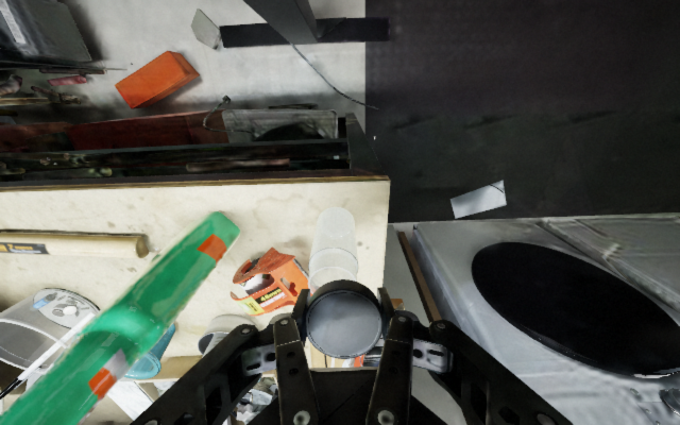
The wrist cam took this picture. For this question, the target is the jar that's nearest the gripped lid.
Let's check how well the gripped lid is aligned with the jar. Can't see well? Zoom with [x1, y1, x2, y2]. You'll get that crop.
[270, 220, 410, 360]
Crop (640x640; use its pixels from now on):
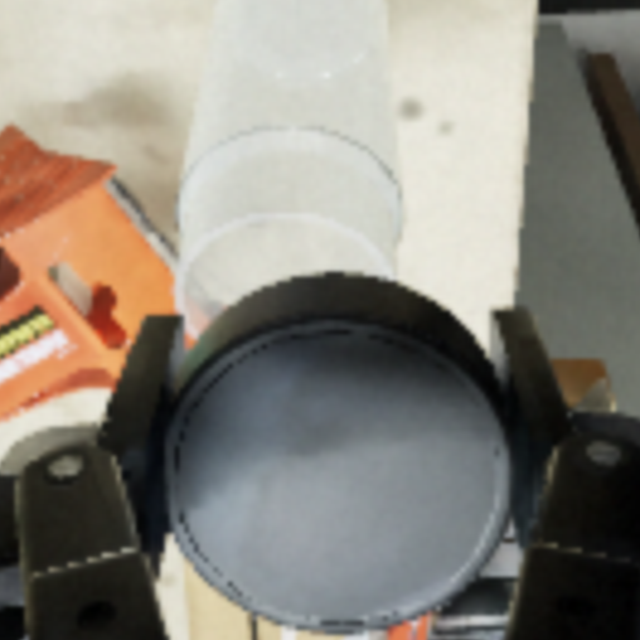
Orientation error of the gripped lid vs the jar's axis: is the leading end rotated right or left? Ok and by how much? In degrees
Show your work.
Leading end at [337, 427]
10 mm back along its center line: [337, 471]
If it were straight, that would be at [337, 488]
The difference has a component of 1.1 px left
At about 7.07 px/mm, that's 1.1 / 7.07 = 0.2 mm
Its tail end leans asin(0.2 / 10) = 1° that way, so its leading end points right
So: 1° right
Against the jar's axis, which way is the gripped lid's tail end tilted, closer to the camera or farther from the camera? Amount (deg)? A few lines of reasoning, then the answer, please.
Leading end at [337, 427]
10 mm back along its center line: [337, 471]
If it were straight, that would be at [337, 488]
The difference has a component of 13.9 px closer to the camera
At about 4.62 px/mm, that's 13.9 / 4.62 = 3.0 mm
Its tail end leans asin(3.0 / 10) = 17° that way, so its leading end points farther from the camera
So: 17° closer
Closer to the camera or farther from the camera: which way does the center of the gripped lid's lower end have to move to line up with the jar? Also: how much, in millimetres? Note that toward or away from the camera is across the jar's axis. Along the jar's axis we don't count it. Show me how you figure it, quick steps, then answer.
Leading end at [337, 427], jar at [285, 298]
Gap along the axis ≈ 33.2 mm
Pushed straight on, it lands at [336, 267]
Its miss has a component of 31.6 px closer to the camera
Scale that way ≈ 4.12 px/mm
Offset = 31.6 / 4.12 = 7.7 mm
So: 7.7 mm farther
